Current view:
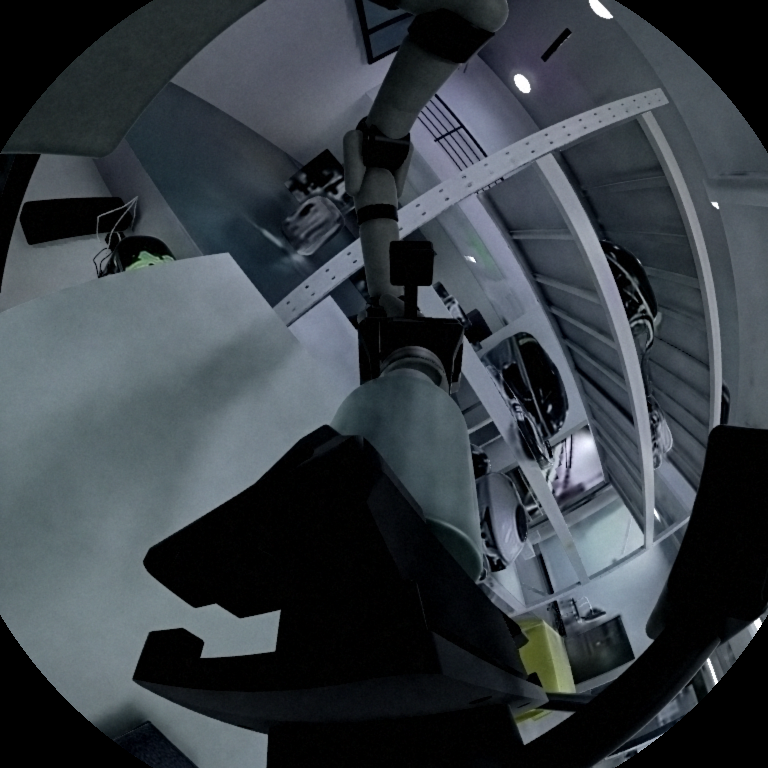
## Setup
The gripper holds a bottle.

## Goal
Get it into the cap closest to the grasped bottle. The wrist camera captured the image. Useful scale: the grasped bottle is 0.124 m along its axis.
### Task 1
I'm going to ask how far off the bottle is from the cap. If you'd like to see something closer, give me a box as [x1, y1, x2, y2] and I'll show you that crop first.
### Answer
[350, 320, 550, 520]
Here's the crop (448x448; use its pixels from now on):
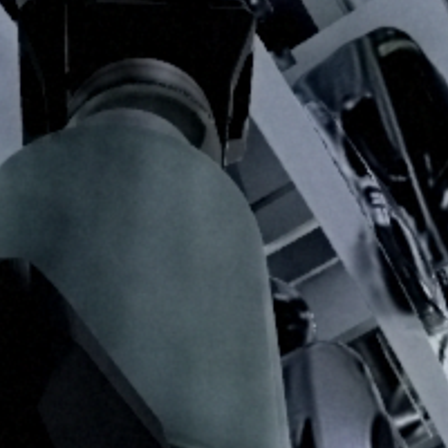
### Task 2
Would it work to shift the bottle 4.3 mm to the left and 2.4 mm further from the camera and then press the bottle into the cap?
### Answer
Not yet. That move goes the wrong way. Tilt the bottle's tail end 4 degrees to the right and 2 degrees nearer to the camera, pivoting on its leading end. Shift the bottle 4.3 mm to the right and 2.4 mm further from the camera. Then push it straight in.
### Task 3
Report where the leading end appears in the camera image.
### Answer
(126, 174)
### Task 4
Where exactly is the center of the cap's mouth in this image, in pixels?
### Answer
(140, 161)
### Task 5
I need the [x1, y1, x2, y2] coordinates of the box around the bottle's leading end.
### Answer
[55, 108, 198, 234]
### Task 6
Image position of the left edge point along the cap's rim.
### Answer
(64, 161)
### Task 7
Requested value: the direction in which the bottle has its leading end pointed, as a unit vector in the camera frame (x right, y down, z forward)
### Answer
[0.14, -0.44, 0.89]
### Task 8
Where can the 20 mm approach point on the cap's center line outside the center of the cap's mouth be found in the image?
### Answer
(141, 191)
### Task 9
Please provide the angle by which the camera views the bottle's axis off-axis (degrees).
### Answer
29
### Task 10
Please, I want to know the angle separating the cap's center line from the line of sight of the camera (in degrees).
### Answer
25
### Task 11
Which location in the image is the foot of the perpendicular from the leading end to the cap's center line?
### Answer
(140, 181)
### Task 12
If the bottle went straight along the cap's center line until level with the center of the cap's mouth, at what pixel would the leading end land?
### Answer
(126, 154)
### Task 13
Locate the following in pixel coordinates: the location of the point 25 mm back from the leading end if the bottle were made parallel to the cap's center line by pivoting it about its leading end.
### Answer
(125, 217)
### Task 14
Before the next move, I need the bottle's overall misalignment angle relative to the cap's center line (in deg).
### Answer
4
